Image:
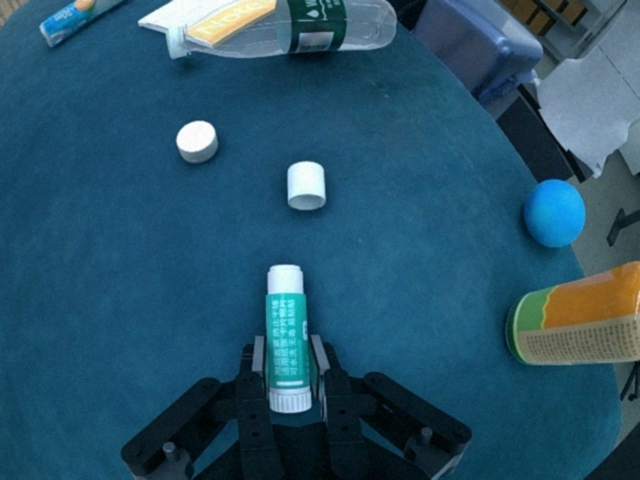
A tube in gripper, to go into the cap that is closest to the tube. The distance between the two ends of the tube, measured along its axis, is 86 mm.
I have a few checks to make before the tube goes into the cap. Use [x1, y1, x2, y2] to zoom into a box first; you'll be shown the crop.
[130, 140, 380, 390]
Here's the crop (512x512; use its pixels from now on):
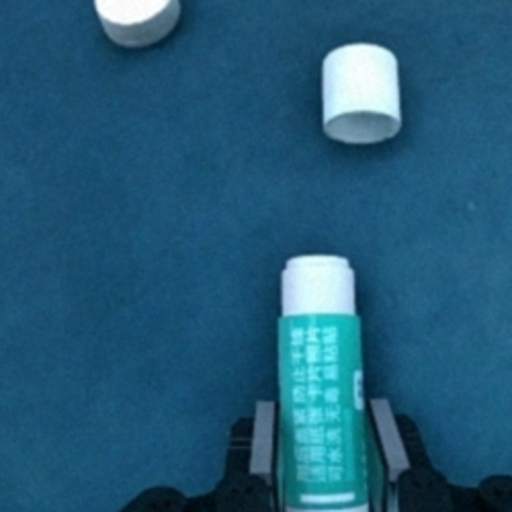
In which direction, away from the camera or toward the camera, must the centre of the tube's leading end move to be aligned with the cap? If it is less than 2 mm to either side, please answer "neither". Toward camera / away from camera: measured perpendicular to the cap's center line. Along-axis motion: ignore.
neither
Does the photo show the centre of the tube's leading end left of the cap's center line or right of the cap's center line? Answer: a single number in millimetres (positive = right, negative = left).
-15
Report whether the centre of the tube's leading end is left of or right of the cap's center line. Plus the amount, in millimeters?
Left, 15 mm
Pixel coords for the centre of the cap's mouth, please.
(362, 128)
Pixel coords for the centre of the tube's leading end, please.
(317, 262)
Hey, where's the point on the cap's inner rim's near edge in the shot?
(363, 113)
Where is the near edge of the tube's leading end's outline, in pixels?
(315, 255)
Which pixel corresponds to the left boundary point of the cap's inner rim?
(328, 129)
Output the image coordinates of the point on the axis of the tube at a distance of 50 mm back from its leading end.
(323, 430)
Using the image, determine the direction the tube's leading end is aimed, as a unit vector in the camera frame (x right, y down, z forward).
[-0.05, -0.95, 0.30]
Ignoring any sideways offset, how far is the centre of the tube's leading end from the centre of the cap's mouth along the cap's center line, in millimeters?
44 mm
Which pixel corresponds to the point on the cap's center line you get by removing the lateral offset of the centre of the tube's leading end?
(367, 261)
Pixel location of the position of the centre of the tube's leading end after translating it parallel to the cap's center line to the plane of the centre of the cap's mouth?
(315, 128)
